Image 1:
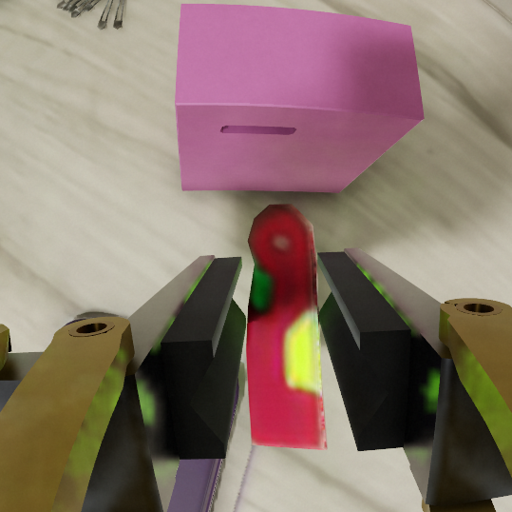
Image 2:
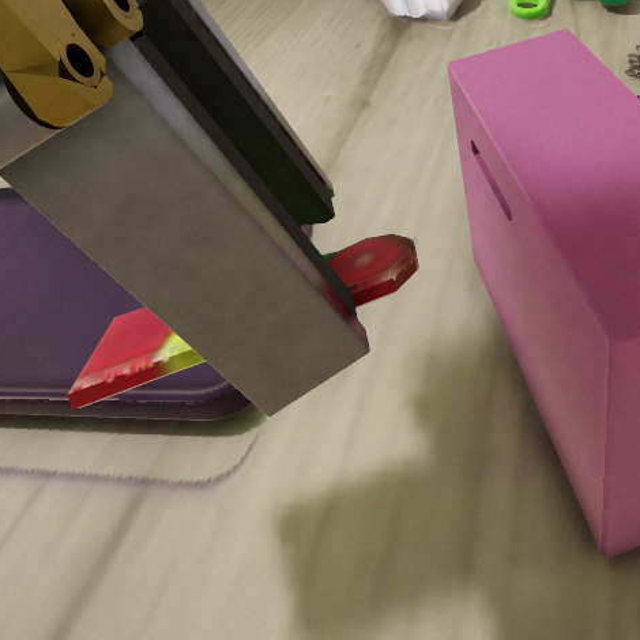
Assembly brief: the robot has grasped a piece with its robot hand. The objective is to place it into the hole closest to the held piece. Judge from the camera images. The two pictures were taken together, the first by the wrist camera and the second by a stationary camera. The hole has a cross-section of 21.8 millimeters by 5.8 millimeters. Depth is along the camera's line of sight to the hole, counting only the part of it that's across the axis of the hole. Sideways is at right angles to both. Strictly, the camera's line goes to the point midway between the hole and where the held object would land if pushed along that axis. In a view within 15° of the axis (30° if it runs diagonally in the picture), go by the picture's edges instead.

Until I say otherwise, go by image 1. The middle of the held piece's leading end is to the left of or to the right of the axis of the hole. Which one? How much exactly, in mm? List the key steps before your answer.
Leading end at (279, 204), hole at (258, 130)
Gap along the axis ≈ 20.5 mm
Pushed straight in, it lands at (277, 139)
Its miss has a component of 19.3 px to the right
Scale that way ≈ 3.41 px/mm
Offset = 19.3 / 3.41 = 5.7 mm
Final answer: right, 5.7 mm
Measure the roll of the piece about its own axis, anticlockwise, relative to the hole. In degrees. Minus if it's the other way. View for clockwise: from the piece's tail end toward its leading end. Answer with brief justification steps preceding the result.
Across its leading end, its midline runs from (264, 206) to (295, 202)
Matched to the hole, that would run from (263, 204) to (295, 204)
So it's rolled about 30° anticlockwise
Final answer: 30
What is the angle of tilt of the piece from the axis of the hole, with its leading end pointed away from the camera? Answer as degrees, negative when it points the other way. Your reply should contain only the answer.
-1
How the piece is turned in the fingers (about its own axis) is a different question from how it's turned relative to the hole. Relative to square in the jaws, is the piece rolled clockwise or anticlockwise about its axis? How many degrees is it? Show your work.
Across its leading end, its midline runs from (264, 206) to (295, 202)
Square in the fingers, that would run from (263, 204) to (296, 203)
So it's rolled about 20° anticlockwise
Final answer: anticlockwise, 20°
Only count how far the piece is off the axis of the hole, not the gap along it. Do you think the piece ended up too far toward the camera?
No
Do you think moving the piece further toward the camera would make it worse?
No
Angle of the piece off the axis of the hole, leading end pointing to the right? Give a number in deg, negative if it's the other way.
-1
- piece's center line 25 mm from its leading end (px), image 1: (283, 289)
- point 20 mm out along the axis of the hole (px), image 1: (259, 196)
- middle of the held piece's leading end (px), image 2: (417, 251)
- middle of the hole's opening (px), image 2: (489, 178)
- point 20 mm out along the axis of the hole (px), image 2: (406, 204)
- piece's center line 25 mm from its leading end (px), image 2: (308, 288)
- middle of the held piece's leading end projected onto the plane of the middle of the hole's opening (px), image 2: (505, 224)
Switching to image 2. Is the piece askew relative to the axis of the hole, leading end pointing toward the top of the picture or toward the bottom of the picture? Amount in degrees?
up, 1°
